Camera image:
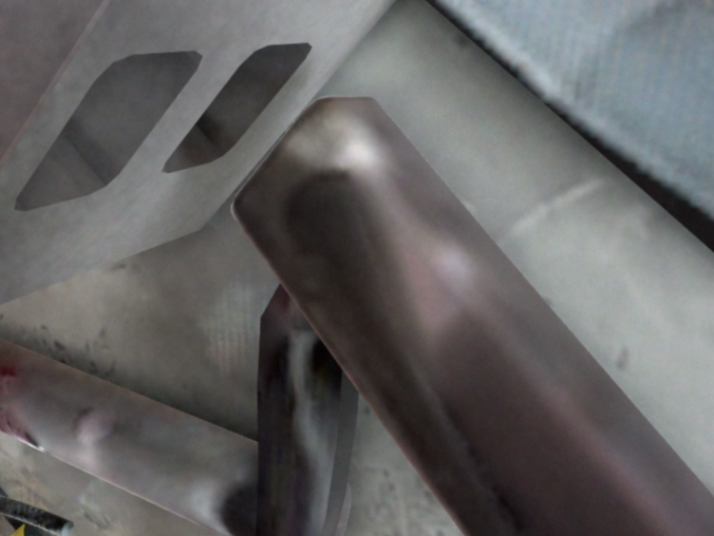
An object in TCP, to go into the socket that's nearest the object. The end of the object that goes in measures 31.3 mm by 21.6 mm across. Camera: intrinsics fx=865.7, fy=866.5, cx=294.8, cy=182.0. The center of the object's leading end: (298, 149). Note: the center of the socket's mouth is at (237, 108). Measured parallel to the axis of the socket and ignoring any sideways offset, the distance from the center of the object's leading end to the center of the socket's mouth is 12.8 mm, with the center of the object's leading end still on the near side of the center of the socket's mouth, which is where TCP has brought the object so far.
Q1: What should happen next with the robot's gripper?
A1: Swing the object's back end 2 degrees right and 7 degrees farther from the camera, pivoting on its leading end. Shift the object 3.4 mm left and 2.3 mm closer to the camera. Then guide it straight in.

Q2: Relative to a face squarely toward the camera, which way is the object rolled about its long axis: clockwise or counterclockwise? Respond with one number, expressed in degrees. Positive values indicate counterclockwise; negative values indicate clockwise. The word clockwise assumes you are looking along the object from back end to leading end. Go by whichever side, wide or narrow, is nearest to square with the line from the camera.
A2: 28

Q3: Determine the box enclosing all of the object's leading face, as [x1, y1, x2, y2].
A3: [218, 90, 376, 208]

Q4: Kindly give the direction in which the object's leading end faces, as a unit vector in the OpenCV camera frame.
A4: [-0.59, -0.74, 0.34]

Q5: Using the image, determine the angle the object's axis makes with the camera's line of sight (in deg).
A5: 68 degrees

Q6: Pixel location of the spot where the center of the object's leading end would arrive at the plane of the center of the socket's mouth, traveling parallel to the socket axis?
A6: (253, 99)
